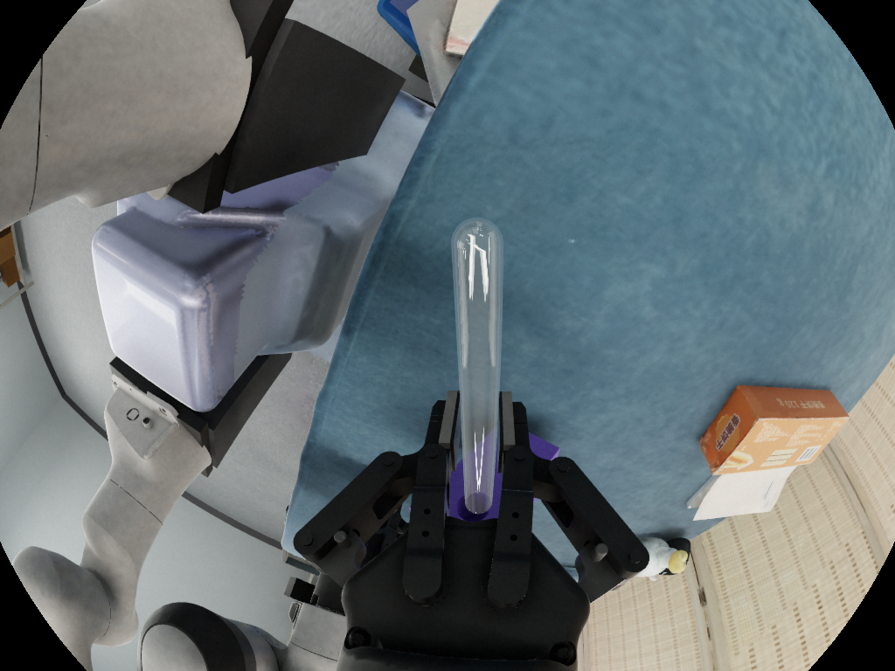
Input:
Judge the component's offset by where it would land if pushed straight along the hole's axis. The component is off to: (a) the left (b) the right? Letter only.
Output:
b

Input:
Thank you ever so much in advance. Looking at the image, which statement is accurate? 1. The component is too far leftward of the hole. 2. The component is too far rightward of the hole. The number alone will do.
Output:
2

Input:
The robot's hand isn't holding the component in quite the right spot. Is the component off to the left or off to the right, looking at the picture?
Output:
It's off to the right.
